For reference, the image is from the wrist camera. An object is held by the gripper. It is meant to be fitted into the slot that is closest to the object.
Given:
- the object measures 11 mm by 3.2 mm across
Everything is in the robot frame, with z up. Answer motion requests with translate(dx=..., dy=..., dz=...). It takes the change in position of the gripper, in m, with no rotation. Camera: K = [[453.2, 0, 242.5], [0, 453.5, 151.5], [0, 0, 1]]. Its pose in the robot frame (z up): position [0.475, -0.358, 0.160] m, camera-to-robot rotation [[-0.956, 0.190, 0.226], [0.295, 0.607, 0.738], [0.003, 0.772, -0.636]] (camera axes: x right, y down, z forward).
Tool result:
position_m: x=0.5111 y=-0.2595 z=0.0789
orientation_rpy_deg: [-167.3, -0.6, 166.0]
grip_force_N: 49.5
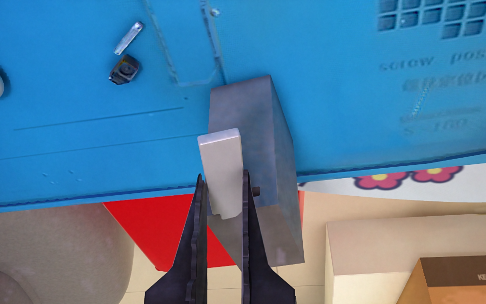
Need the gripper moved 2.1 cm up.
translate(dx=0.0000, dy=0.0000, dz=0.0210)
